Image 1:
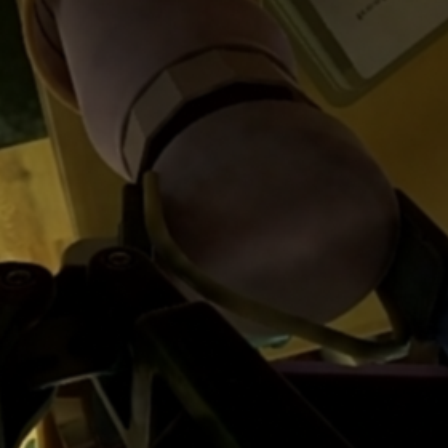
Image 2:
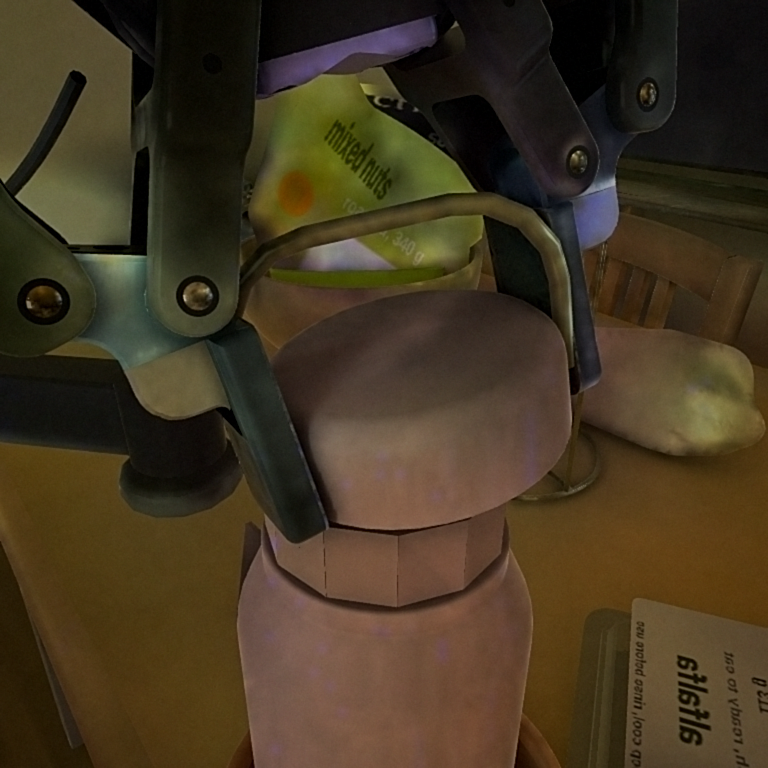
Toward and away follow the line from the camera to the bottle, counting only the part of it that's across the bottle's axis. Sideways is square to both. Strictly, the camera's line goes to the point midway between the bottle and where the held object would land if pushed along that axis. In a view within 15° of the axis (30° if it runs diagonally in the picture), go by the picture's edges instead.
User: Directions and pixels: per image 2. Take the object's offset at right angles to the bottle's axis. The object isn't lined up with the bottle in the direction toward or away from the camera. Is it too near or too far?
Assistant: Too near
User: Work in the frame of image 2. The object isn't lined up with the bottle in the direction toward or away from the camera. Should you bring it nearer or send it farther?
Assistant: Farther
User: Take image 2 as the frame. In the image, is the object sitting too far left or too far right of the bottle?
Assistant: Right
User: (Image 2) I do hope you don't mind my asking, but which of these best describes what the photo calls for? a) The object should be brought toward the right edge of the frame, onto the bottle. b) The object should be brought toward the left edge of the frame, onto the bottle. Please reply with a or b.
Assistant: b
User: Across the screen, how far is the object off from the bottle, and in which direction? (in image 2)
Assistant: 7.1 mm to the right
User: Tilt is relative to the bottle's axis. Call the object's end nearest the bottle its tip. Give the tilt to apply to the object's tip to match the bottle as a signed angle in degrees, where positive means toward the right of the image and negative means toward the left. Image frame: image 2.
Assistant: -11°
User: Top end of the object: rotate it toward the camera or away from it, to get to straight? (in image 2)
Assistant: Away
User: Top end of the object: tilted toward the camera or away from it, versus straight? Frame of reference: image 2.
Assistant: Toward
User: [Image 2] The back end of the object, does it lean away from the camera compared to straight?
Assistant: No
